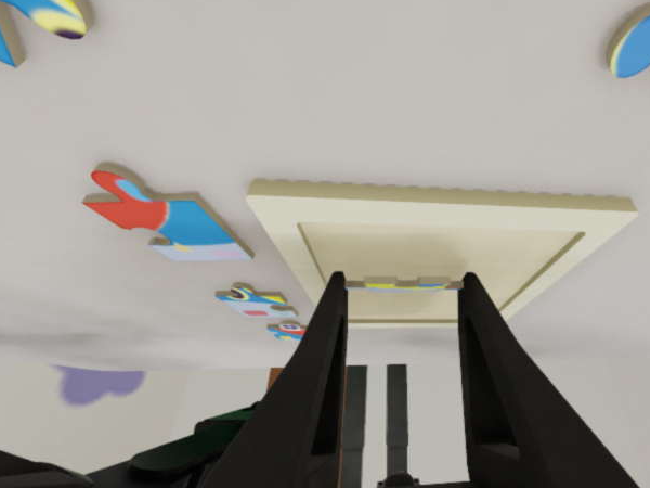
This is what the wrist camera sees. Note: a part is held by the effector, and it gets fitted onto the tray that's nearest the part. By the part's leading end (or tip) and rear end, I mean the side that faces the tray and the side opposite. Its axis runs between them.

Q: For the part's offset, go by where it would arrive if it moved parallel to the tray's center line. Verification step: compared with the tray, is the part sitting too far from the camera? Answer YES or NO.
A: NO
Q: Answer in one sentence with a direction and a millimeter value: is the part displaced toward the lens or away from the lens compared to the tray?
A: It is displaced 15.3 mm toward the lens.
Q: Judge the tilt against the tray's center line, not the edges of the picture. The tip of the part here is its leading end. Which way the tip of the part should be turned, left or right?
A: It should be turned to the left.
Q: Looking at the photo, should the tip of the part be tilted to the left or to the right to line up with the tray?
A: To the left.
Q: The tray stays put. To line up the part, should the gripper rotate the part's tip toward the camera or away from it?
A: Rotate the tip 20° away from the camera.
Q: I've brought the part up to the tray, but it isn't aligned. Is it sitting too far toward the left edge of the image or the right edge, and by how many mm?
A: The left edge, 9.5 mm
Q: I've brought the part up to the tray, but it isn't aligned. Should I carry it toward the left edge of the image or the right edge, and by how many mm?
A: The right edge, 9.5 mm
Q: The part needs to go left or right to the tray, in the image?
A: Right
